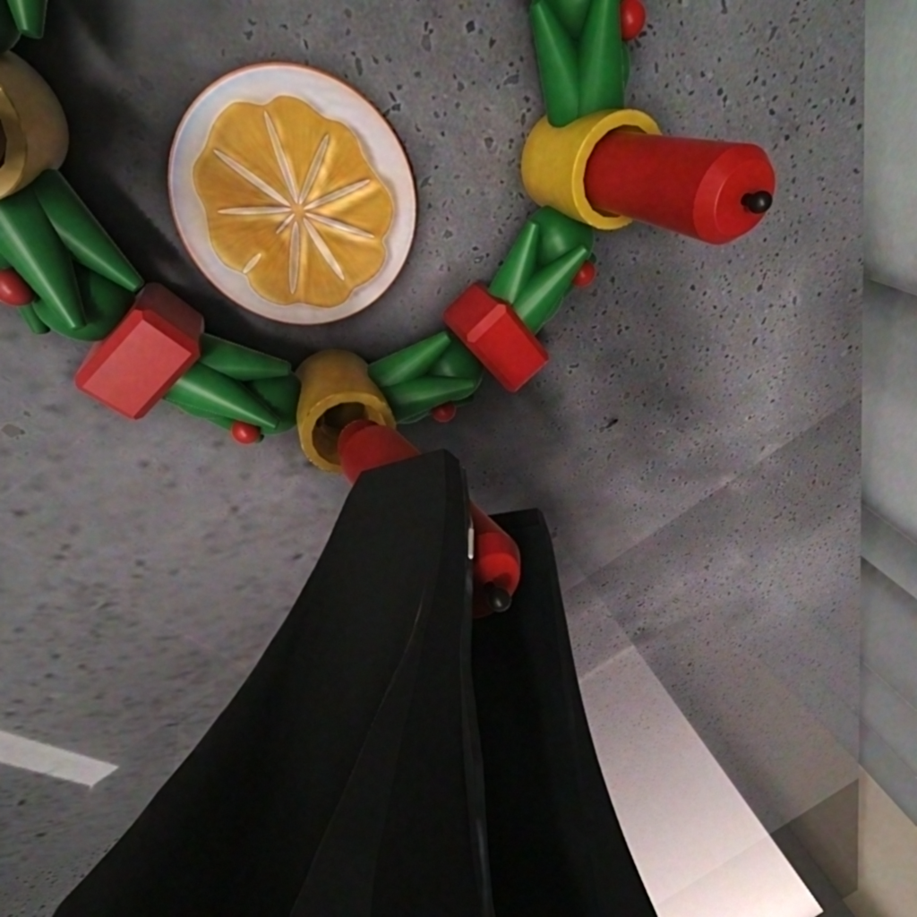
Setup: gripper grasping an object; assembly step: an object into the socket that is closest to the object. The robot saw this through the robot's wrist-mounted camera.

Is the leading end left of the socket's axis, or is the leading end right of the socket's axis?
Right
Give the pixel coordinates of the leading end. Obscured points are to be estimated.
(359, 440)
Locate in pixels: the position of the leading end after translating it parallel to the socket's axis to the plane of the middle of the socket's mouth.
(357, 432)
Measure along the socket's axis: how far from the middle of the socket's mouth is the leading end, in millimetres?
3.9 mm
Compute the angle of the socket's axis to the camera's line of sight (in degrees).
32
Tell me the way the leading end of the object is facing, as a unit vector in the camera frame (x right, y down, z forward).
[-0.47, -0.40, 0.78]
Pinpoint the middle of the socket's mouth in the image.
(349, 435)
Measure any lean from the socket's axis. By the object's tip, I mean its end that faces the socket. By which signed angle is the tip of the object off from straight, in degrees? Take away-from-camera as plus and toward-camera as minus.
+5°
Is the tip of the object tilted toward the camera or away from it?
away
